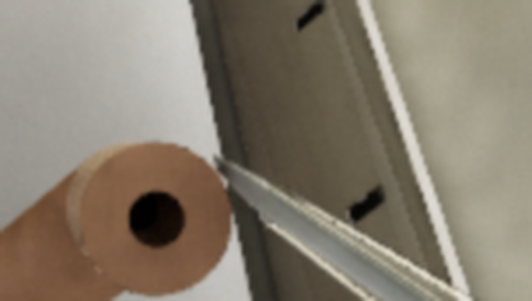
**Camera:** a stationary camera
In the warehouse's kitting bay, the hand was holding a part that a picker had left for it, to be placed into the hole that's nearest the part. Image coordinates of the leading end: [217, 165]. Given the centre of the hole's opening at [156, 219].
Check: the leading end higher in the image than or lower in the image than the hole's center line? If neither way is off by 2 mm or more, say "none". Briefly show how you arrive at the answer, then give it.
Leading end at [217, 165], hole at [156, 219]
Gap along the axis ≈ 2.0 mm
Pushed straight in, it lands at [215, 164]
Its miss has a component of 54.2 px up in the image
Scale that way ≈ 9.25 px/mm
Offset = 54.2 / 9.25 = 5.9 mm
So: Higher
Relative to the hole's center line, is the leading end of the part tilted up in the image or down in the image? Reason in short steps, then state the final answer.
Leading end at [217, 165]
30 mm back along its center line: [363, 265]
If it were straight, that would be at [266, 170]
The difference has a component of 97.7 px down in the image
At about 11.32 px/mm, that's 97.7 / 11.32 = 8.6 mm
Its rear end leans asin(8.6 / 30) = 17° that way, so its leading end points up in the image
So: Up
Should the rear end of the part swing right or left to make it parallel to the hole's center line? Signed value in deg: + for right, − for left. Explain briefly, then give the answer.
Leading end at [217, 165]
30 mm back along its center line: [363, 265]
If it were straight, that would be at [266, 170]
The difference has a component of 103.1 px right
At about 11.13 px/mm, that's 103.1 / 11.13 = 9.3 mm
Its rear end leans asin(9.3 / 30) = 18° that way, so its leading end points left
So: -18
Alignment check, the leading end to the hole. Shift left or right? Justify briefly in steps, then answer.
Leading end at [217, 165], hole at [156, 219]
Gap along the axis ≈ 2.0 mm
Pushed straight in, it lands at [215, 164]
Its miss has a component of 58.6 px right
Scale that way ≈ 9.17 px/mm
Offset = 58.6 / 9.17 = 6.4 mm
So: Left
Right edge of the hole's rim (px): [184, 219]
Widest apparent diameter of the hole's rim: 57 px
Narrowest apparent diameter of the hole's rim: 56 px
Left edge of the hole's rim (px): [128, 219]
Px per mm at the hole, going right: 9.2
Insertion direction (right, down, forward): [-0.09, 0.04, 1.00]
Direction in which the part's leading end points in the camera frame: [-0.39, -0.25, 0.89]
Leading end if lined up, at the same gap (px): [158, 220]
